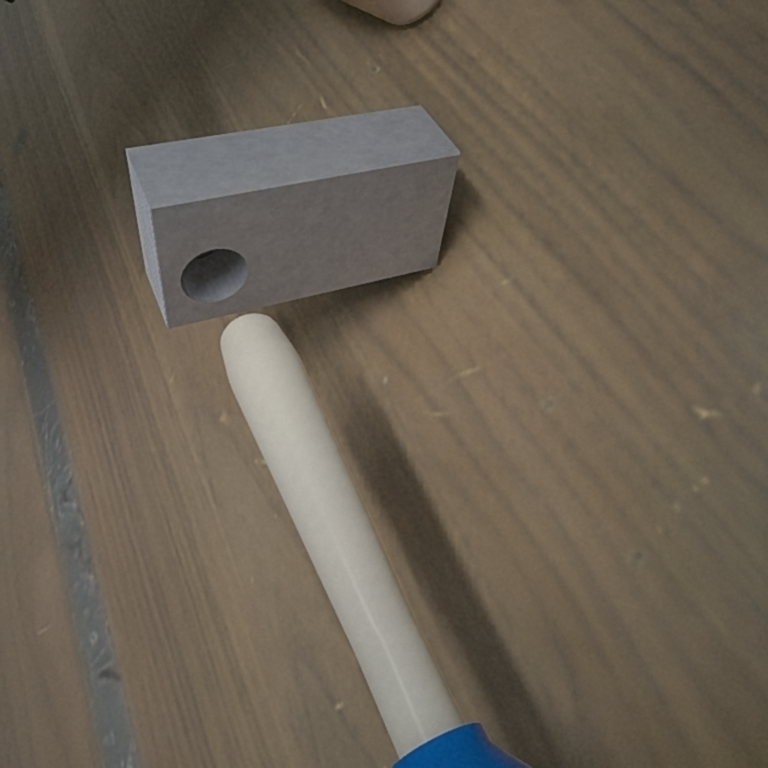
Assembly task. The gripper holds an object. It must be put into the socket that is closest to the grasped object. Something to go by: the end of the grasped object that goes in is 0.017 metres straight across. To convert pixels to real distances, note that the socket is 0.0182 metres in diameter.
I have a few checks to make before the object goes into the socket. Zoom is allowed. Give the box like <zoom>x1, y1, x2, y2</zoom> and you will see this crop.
<zoom>120, 180, 500, 560</zoom>
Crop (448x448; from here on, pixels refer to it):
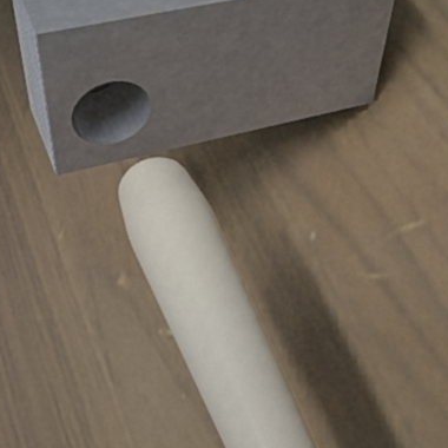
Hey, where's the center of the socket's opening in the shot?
(111, 113)
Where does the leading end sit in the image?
(149, 176)
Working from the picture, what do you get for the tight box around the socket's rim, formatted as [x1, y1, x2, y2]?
[71, 81, 150, 144]
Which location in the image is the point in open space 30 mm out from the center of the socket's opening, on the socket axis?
(155, 207)
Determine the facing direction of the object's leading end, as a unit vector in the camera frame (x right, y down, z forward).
[-0.40, -0.72, 0.57]
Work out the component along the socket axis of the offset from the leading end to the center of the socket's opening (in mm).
26.0
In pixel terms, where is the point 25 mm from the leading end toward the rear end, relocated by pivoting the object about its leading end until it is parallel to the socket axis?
(191, 267)
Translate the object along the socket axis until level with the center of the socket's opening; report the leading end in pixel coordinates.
(111, 96)
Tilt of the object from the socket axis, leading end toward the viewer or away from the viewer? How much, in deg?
1° away
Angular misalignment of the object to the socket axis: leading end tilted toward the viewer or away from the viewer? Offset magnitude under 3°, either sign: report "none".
none
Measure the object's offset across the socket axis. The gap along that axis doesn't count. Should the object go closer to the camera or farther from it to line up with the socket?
Farther
